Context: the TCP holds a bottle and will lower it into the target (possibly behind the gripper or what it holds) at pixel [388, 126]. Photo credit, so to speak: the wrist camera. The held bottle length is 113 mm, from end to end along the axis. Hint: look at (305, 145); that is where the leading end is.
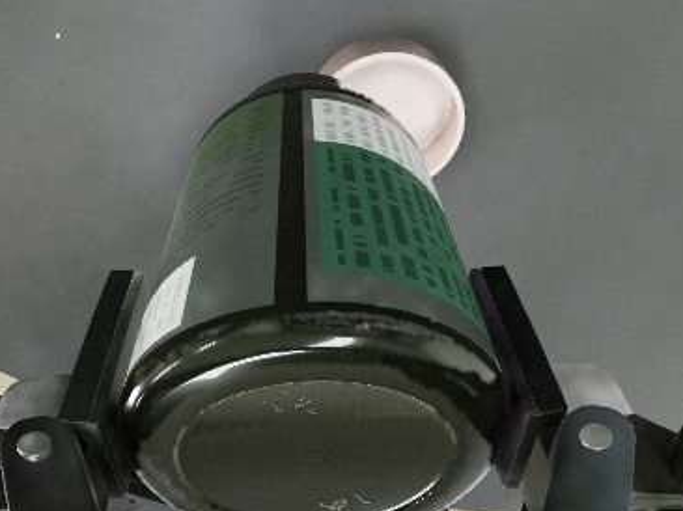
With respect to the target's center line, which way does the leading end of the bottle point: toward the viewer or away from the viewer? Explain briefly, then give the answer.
If it were straight, the bottle would be seen about 29° from end-on
It's seen about 27° from end-on
Its back end leans 29 - 27 = 2° toward the viewer, so its leading end points away from the viewer
=> away

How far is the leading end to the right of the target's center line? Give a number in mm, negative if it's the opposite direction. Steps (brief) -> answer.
Leading end at (305, 145), target at (388, 126)
Gap along the axis ≈ 18.9 mm
Pushed straight in, it lands at (305, 117)
Its miss has a component of 80.9 px to the left
Scale that way ≈ 2.98 px/mm
Offset = 80.9 / 2.98 = 27.1 mm
=> -27.1

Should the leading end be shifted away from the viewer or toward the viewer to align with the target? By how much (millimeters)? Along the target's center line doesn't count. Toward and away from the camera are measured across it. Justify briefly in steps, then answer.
Leading end at (305, 145), target at (388, 126)
Gap along the axis ≈ 18.9 mm
Pushed straight in, it lands at (305, 117)
Its miss has a component of 21.0 px toward the viewer
Scale that way ≈ 2.65 px/mm
Offset = 21.0 / 2.65 = 7.9 mm
=> 7.9 mm away
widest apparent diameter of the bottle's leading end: 155 px
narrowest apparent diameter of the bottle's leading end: 137 px
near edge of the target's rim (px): (380, 59)
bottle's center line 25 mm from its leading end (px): (307, 187)
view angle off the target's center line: 28°
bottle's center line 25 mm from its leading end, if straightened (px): (306, 189)
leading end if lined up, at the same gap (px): (395, 154)
